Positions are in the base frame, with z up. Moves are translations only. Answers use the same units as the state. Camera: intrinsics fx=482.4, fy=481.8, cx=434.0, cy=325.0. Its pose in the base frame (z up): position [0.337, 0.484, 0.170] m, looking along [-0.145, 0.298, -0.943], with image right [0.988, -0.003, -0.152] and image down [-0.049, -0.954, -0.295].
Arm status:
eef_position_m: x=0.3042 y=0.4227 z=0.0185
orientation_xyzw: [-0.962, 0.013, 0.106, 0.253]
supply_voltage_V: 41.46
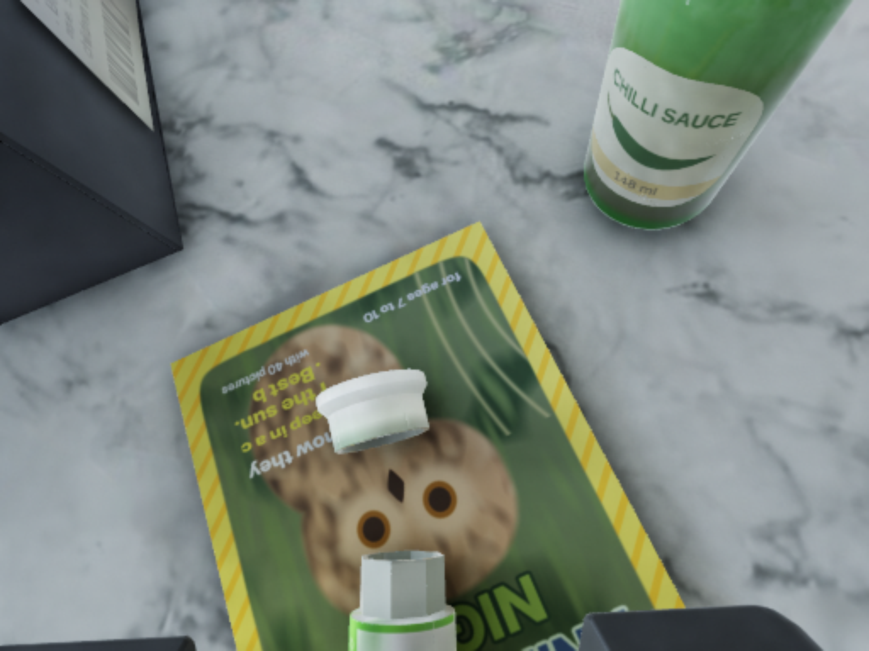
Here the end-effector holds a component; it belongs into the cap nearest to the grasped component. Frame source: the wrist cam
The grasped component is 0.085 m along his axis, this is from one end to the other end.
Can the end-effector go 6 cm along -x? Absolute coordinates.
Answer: x=0.2442 y=0.4227 z=0.0185
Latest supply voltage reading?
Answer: 41.46 V
